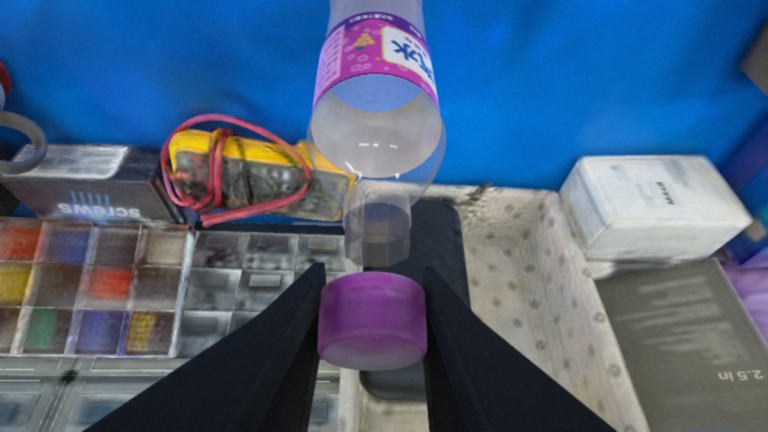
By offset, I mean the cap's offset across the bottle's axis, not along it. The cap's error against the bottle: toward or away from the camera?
Toward
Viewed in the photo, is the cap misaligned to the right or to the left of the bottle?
Left
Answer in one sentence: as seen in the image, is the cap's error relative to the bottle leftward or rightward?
Its error is leftward.
